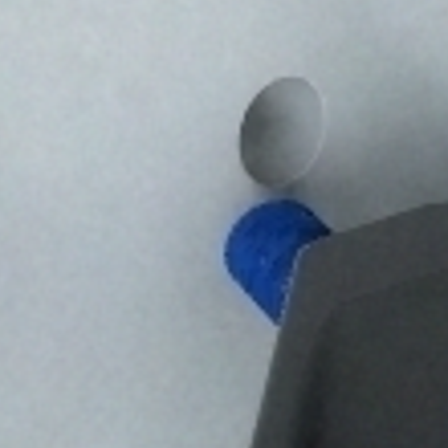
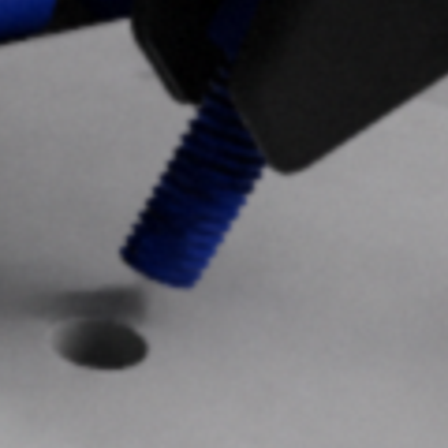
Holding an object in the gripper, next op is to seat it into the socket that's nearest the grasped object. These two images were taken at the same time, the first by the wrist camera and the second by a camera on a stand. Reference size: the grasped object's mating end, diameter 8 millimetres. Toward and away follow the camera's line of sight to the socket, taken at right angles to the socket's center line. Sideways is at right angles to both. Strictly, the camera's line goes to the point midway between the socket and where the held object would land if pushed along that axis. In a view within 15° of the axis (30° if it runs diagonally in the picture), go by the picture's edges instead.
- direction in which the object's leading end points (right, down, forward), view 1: [-0.46, -0.36, 0.81]
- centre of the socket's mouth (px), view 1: (284, 132)
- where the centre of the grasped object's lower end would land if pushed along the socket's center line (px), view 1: (234, 227)
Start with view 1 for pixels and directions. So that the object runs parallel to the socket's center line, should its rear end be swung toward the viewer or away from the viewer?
away
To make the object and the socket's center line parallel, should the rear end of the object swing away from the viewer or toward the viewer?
away
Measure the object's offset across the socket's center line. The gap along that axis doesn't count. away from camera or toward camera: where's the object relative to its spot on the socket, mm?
toward camera, 1.2 mm
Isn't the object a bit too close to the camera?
Yes
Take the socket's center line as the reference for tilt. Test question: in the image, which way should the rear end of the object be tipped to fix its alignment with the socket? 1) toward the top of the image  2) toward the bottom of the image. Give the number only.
1
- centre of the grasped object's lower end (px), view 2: (156, 269)
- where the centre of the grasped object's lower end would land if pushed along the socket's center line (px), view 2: (145, 308)
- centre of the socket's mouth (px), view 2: (97, 341)
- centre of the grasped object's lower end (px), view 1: (270, 242)
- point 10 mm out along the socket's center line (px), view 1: (367, 162)
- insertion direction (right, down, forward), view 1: [-0.68, -0.21, 0.70]
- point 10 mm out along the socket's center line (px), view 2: (120, 248)
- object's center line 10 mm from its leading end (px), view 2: (210, 173)
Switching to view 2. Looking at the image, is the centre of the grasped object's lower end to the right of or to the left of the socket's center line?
right
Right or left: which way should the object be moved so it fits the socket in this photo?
left
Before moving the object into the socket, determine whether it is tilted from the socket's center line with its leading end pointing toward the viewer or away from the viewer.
toward
